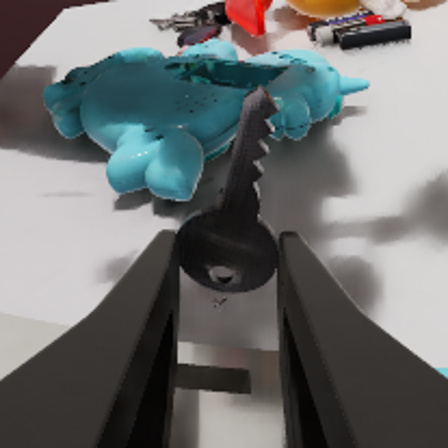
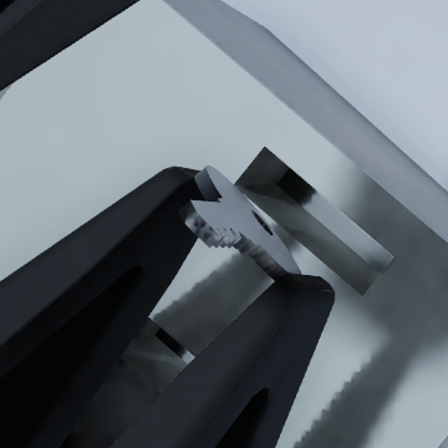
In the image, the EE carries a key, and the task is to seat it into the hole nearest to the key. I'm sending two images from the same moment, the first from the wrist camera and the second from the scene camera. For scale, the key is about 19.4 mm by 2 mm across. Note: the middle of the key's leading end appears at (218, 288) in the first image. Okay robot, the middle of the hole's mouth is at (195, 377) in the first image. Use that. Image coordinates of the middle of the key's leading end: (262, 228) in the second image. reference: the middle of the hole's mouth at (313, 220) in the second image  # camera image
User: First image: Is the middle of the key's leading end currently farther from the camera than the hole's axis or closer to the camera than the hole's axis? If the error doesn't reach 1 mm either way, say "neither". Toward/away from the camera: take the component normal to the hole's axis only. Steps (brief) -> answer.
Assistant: The first image: leading end at (218, 288), hole at (195, 377)
The second image: leading end at (262, 228), hole at (313, 220)
Let g be the gap along the axis, d the offset away from the first image's camera, and s the offset to the right in the first image
s ≈ 0.6 mm
In the first image it looks 17.9 mm out along the axis: 0.6 g + 0.8 d = 17.9
In the second image it looks 6.8 mm out along the axis: 0.23 g - 0.77 d - 0.59 s = 6.8
Solving: g = 30.2 mm, d = -0.3 mm
Answer: neither
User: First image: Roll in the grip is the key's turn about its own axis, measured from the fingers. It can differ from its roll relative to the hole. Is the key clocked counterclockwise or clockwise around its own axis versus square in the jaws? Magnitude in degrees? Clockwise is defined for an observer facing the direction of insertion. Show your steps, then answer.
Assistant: Across its leading end, its midline runs from (191, 281) to (245, 294)
Square in the fingers, that would run from (191, 284) to (245, 291)
So it's rolled about 9° clockwise
Answer: 9 degrees clockwise
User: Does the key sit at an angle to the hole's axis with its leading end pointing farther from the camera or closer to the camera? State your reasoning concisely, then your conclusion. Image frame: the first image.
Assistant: If it were straight, the key would be seen about 45° from end-on
It's seen about 49° from end-on
Its rear end leans 49 - 45 = 4° farther from the camera, so its leading end points closer to the camera
Answer: closer
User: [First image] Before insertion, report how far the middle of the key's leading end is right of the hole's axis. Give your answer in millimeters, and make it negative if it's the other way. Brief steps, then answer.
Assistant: Leading end at (218, 288), hole at (195, 377)
Gap along the axis ≈ 30.1 mm
Pushed straight in, it lands at (198, 378)
Its miss has a component of 2.6 px right
Scale that way ≈ 4.52 px/mm
Offset = 2.6 / 4.52 = 0.6 mm
Answer: 0.6
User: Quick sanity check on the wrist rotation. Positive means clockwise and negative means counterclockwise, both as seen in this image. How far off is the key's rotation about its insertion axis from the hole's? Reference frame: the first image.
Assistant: 11°
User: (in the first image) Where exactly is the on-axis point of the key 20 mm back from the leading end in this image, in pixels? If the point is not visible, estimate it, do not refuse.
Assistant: (237, 203)
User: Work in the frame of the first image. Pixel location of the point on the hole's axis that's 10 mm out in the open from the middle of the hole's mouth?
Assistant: (201, 350)
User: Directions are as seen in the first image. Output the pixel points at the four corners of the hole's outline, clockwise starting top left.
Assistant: (141, 358), (249, 369), (251, 394), (138, 383)
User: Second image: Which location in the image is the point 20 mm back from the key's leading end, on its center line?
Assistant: (231, 225)
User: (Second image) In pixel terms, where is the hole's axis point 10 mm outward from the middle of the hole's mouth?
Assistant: (296, 222)
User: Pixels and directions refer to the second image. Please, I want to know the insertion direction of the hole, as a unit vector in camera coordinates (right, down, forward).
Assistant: [0.19, -0.01, 0.98]
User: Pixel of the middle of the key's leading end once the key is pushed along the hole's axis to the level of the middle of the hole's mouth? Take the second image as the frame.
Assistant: (315, 224)
